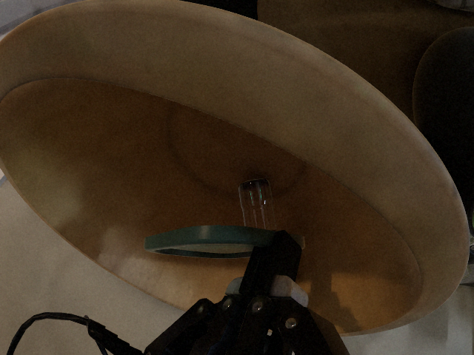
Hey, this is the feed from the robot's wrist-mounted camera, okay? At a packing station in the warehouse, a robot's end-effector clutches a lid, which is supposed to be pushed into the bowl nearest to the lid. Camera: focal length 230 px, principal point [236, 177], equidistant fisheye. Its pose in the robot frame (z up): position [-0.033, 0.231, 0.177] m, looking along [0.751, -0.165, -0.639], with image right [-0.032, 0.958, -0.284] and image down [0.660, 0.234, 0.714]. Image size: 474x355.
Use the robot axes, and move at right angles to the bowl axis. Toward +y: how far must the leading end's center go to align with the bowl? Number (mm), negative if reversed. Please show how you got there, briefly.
Move to the right ≈ -20.6 mm, along [0.23, 0.97, 0.00]
Move further from the camera ≈ 17.5 mm, along [0.97, -0.23, 0.00]
y: -20.6 × 0.97 + 17.5 × -0.23 = -24.0 mm
Answer: -24.0

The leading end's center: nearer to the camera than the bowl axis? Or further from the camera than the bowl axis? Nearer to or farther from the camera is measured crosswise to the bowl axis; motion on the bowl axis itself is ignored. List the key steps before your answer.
Leading end at [223, 241], bowl at [203, 216]
Gap along the axis ≈ 21.5 mm
Pushed straight in, it lands at [232, 216]
Its miss has a component of 11.2 px nearer to the camera
Scale that way ≈ 0.64 px/mm
Offset = 11.2 / 0.64 = 17.5 mm
Answer: nearer

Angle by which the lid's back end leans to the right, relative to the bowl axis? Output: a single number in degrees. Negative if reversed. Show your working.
Leading end at [223, 241]
10 mm back along its center line: [223, 256]
If it were straight, that would be at [218, 254]
The difference has a component of 5.5 px to the right
At about 1.51 px/mm, that's 5.5 / 1.51 = 3.6 mm
Its back end leans asin(3.6 / 10) = 21° that way, so its leading end points to the left
Answer: 21

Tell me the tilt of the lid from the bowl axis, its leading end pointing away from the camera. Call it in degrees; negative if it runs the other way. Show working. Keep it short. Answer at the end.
Leading end at [223, 241]
10 mm back along its center line: [223, 256]
If it were straight, that would be at [218, 254]
The difference has a component of 1.1 px further from the camera
At about 0.52 px/mm, that's 1.1 / 0.52 = 2.1 mm
Its back end leans asin(2.1 / 10) = 12° that way, so its leading end points nearer to the camera
Answer: -12

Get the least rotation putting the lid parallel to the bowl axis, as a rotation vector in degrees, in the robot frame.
[18, -18, 0]

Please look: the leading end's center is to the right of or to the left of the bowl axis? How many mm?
right, 20.6 mm

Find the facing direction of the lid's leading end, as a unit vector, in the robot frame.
[-0.30, -0.30, -0.91]
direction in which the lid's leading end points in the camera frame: [-0.02, -0.91, 0.41]
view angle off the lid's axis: 82°
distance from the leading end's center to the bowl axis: 27.0 mm
